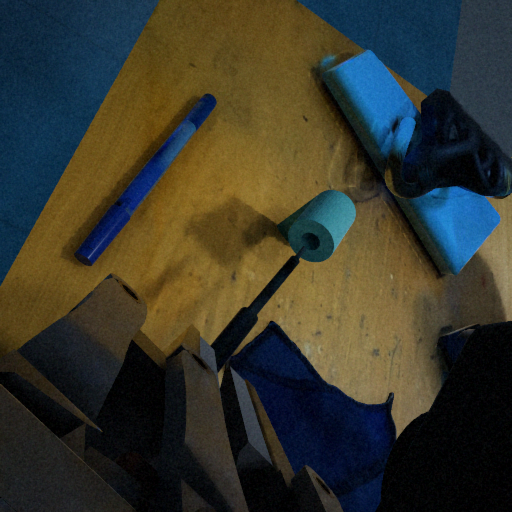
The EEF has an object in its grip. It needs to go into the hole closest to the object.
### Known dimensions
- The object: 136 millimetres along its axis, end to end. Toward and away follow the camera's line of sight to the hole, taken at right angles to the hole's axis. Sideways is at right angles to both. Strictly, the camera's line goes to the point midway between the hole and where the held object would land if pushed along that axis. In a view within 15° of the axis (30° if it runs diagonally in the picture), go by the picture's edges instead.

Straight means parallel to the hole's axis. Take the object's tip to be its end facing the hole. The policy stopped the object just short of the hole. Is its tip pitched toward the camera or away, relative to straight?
Its tip is pitched toward the camera.
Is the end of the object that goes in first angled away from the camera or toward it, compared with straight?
toward
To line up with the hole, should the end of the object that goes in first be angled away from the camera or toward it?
away
